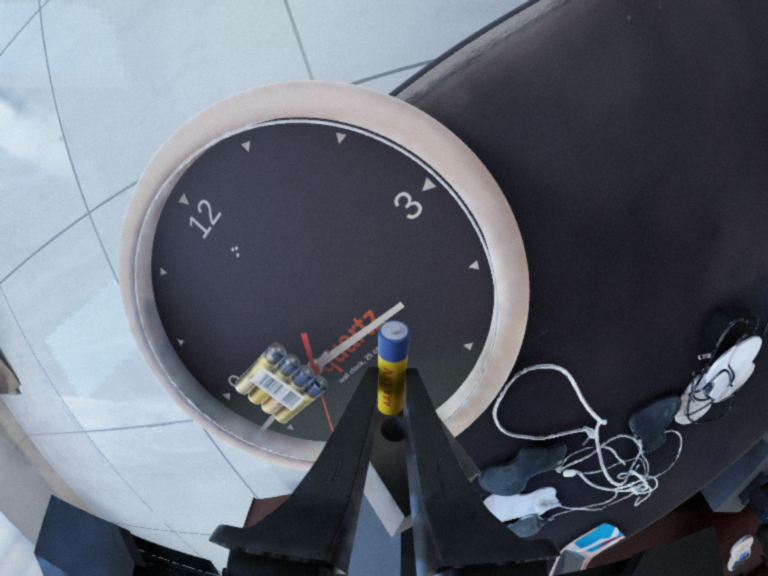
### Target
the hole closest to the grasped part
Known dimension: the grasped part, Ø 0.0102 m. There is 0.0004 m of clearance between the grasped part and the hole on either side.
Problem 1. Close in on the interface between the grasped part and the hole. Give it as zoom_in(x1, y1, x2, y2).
zoom_in(330, 340, 450, 460)
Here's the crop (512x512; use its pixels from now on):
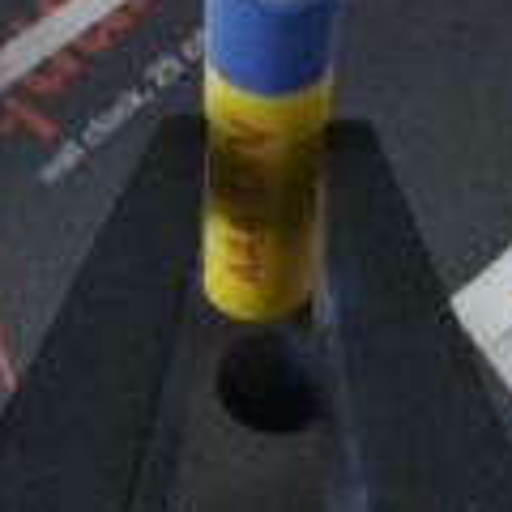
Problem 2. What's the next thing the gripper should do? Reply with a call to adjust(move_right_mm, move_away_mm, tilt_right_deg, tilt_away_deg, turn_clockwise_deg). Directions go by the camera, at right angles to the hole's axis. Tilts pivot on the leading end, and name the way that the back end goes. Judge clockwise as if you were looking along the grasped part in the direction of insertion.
adjust(3.8, -9.0, 4, -3, 0)
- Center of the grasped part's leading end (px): (257, 279)
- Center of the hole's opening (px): (275, 382)
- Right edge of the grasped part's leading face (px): (310, 288)
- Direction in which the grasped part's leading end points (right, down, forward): [-0.02, 0.79, 0.61]
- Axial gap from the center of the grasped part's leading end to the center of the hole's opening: 3 mm
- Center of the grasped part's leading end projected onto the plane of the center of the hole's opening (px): (254, 293)
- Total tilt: 6°
